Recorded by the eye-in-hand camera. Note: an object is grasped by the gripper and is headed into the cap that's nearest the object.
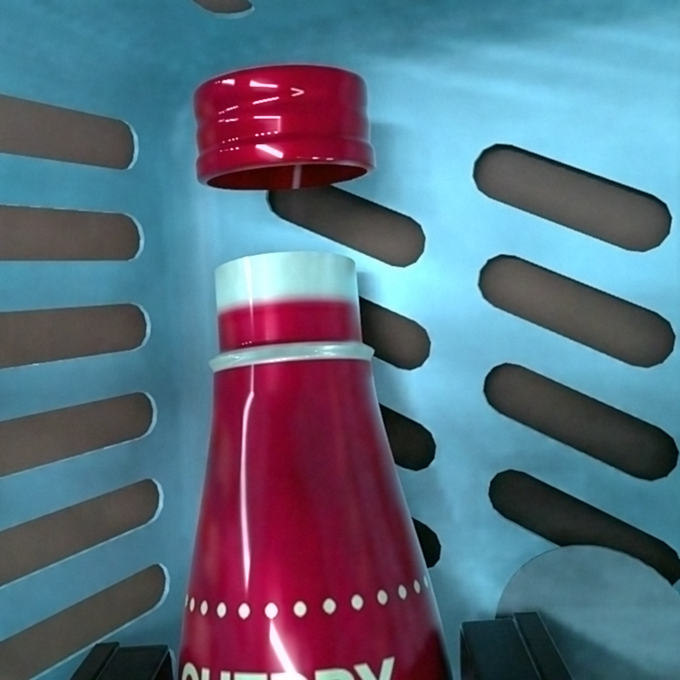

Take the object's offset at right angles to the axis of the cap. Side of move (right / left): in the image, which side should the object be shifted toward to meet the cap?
Right
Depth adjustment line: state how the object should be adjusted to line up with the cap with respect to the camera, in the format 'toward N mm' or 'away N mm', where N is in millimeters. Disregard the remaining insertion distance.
toward 16.6 mm
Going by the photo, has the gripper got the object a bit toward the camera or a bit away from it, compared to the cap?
A bit away from the camera, 16.6 mm.
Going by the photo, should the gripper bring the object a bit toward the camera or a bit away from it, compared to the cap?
A bit toward the camera, 16.6 mm.
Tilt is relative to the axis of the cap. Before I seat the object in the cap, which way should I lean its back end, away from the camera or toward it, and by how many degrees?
Away from the camera, by 11 degrees.
